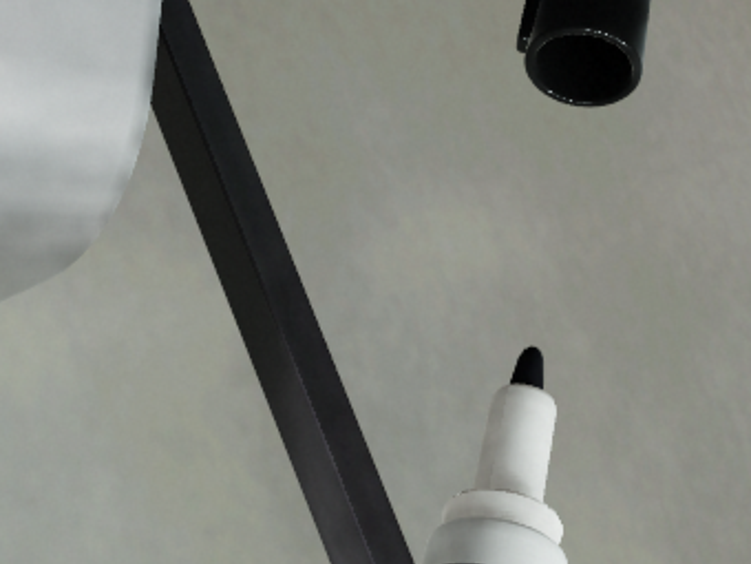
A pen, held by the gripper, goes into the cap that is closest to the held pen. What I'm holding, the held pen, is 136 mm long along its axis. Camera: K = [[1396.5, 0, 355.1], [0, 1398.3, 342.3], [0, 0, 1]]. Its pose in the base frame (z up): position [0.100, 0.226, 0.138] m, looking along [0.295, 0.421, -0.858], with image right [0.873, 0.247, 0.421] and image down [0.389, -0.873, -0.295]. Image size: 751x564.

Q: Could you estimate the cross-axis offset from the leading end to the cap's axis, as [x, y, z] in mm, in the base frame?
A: [-4.3, 0.4, 7.2]

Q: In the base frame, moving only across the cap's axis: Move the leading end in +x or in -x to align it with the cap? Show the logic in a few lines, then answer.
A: Move right ≈ -0.4 mm, along [0.89, 0.03, 0.46]
Move away from the camera ≈ -8.4 mm, along [0.46, -0.05, -0.89]
x: -0.4 × 0.89 + -8.4 × 0.46 = -4.2 mm
Answer: -x

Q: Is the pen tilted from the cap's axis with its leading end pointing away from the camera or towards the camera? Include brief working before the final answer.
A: If it were straight, the pen would be seen about 61° from end-on
It's seen about 54° from end-on
Its back end leans 61 - 54 = 7° towards the camera, so its leading end points away from the camera
Answer: Away

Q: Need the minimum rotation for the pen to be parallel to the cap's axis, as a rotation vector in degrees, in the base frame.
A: [6, 0, 3]

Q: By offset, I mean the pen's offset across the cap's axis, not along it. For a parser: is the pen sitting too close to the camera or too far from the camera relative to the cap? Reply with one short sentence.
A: It is too far from the camera.

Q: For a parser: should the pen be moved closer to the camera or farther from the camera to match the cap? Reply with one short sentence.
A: It should be moved closer to the camera.

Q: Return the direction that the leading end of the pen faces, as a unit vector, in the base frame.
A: [0.04, 0.99, -0.16]

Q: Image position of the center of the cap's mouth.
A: (582, 69)

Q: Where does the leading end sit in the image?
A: (533, 348)

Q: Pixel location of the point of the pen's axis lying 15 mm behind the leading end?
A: (513, 458)

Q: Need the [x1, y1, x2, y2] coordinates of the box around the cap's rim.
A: [533, 36, 631, 101]

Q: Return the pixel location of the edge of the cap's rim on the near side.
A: (588, 36)

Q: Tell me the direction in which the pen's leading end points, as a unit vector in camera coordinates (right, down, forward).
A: [0.21, -0.80, 0.57]

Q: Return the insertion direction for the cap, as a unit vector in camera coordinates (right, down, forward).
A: [0.22, -0.85, 0.47]

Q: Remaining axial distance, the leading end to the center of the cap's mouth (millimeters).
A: 34.5 mm

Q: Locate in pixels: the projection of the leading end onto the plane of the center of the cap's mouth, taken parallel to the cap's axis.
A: (577, 114)
